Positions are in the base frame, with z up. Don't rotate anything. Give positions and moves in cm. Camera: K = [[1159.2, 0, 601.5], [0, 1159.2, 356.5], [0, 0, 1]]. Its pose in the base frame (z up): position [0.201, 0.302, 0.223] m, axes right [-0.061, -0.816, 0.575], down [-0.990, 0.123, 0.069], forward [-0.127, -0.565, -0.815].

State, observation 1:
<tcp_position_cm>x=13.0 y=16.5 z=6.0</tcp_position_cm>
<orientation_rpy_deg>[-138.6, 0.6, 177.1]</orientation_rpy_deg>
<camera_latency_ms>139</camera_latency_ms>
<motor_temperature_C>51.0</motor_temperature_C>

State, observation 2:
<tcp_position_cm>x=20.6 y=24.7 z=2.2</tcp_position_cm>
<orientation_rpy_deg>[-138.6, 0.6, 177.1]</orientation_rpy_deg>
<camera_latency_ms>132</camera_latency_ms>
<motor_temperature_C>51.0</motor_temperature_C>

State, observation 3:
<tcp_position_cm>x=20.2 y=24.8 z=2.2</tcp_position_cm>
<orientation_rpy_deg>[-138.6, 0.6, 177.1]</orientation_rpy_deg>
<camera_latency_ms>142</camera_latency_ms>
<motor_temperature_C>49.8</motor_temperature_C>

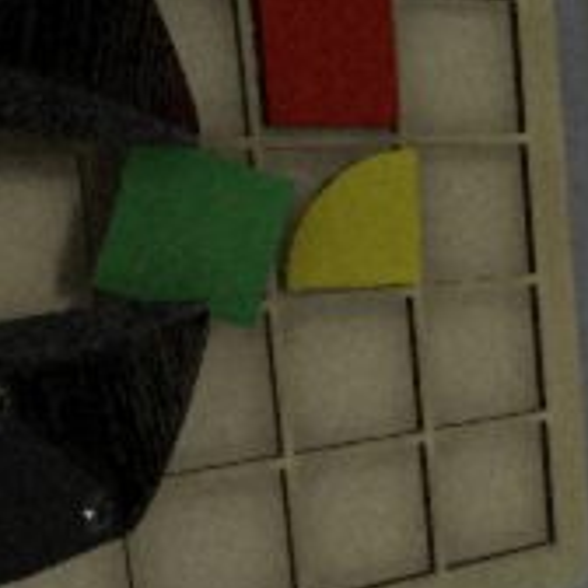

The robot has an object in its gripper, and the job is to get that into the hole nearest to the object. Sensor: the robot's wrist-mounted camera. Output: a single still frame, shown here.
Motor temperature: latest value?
49.8 C
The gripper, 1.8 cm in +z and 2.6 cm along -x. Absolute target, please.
x=17.6 y=24.8 z=4.0
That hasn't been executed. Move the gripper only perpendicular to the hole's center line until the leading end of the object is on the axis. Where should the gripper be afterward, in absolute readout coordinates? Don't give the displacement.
x=20.3 y=24.6 z=2.2
